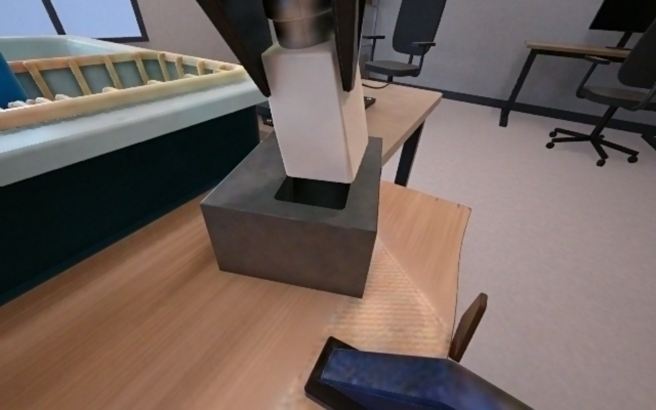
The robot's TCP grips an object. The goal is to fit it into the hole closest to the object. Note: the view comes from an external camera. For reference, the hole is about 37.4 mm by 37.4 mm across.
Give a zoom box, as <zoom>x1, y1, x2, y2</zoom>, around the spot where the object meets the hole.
<zoom>180, 0, 470, 290</zoom>
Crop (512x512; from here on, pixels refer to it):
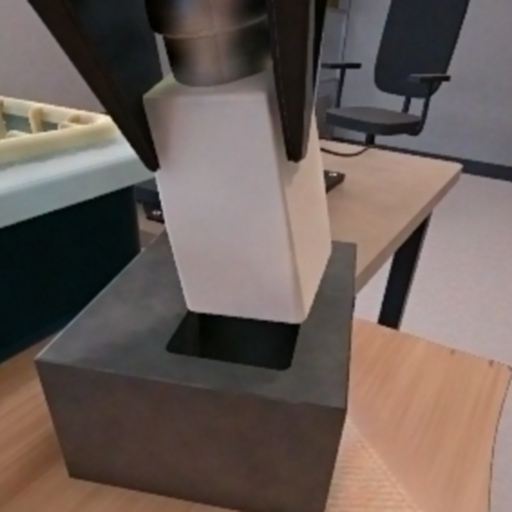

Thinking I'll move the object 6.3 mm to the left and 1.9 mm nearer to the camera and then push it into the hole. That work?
No. Tilt the object's top 11 degrees to the right and 11 degrees further from the camera, pivoting on its leading end. Twist it 8 degrees anticlockwise, as seen from its top. Then make that move, and guide it straight in.

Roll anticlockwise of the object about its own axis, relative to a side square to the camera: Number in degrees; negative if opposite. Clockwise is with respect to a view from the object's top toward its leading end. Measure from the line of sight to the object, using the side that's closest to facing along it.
-24

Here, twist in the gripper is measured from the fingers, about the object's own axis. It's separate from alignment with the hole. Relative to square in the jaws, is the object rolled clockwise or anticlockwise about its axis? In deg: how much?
10 degrees clockwise
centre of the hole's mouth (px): (239, 327)
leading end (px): (262, 278)
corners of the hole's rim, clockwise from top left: (199, 291), (304, 306), (289, 372), (162, 351)
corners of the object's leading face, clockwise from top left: (228, 241), (333, 247), (304, 326), (184, 312)
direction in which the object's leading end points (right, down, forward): [0.15, 0.66, 0.73]

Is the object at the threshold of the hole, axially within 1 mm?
no
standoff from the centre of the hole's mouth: 16.4 mm
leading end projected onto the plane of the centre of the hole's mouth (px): (259, 325)
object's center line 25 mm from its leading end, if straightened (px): (267, 194)
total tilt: 16 degrees
